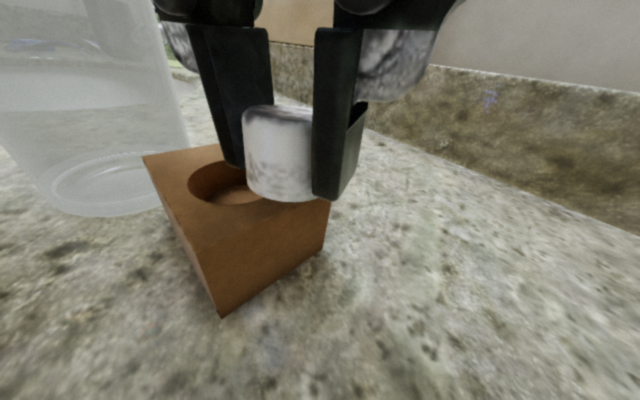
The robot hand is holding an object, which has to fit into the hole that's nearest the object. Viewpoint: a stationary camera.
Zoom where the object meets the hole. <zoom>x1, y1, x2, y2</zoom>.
<zoom>190, 30, 500, 340</zoom>
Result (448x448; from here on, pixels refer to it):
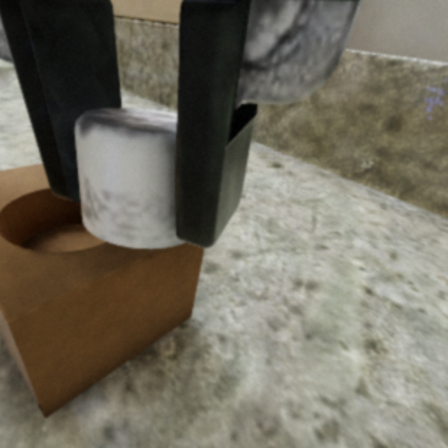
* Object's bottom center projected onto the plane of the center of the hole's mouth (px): [144, 228]
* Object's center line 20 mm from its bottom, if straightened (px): [148, 131]
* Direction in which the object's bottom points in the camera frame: [-0.11, 0.84, 0.52]
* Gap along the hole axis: 3.6 mm
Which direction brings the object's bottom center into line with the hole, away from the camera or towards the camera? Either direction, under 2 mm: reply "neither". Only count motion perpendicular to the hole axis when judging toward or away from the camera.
Away
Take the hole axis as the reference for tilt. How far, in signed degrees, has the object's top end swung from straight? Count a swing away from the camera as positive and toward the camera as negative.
+5°
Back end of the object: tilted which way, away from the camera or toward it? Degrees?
Away from the camera, 5°
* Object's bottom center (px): [145, 216]
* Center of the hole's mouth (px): [68, 213]
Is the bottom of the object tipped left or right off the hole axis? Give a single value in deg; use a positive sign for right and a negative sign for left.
-1
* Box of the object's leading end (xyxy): [82, 193, 203, 248]
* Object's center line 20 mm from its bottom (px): [148, 129]
